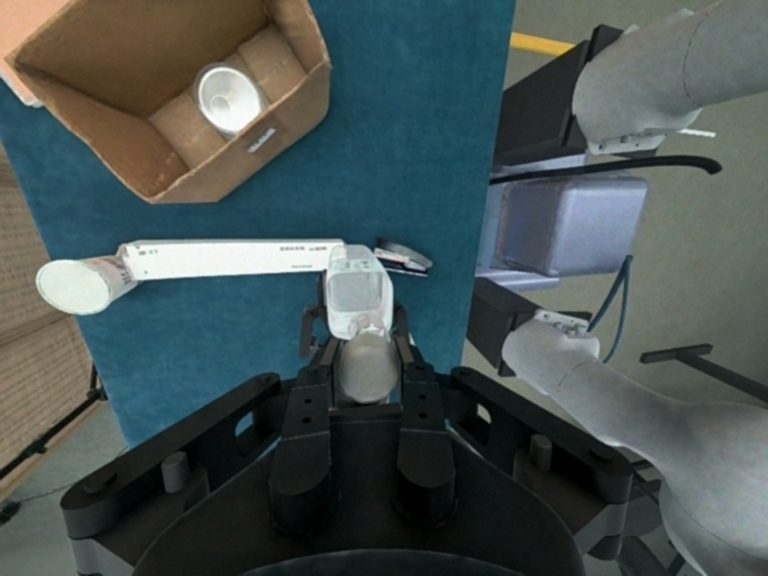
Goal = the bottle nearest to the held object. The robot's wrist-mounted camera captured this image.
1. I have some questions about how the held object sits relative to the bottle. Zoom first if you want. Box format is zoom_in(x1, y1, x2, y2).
zoom_in(310, 300, 410, 400)
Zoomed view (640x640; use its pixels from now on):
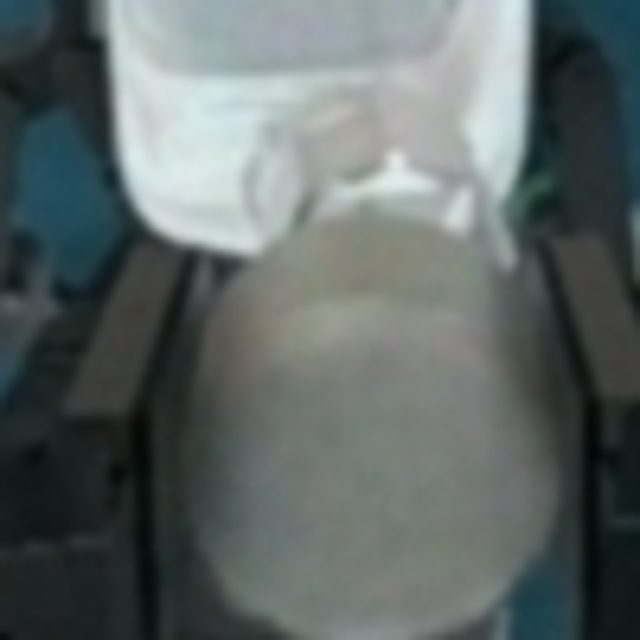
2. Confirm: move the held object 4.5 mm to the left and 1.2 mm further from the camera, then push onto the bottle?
Not yet. That move goes the wrong way. Tilt the held object's tail end 5 degrees to the right and 12 degrees further from the camera, pivoting on its leading end. Move the held object 4.5 mm to the right and 1.2 mm further from the camera. Then guide it straight on.
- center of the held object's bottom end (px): (371, 376)
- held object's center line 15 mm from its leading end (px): (370, 455)
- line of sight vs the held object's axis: 25 degrees
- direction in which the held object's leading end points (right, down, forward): [-0.06, -0.16, 0.99]
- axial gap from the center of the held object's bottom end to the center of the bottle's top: 18.6 mm
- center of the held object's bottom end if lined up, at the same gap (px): (421, 374)
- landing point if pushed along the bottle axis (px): (349, 270)
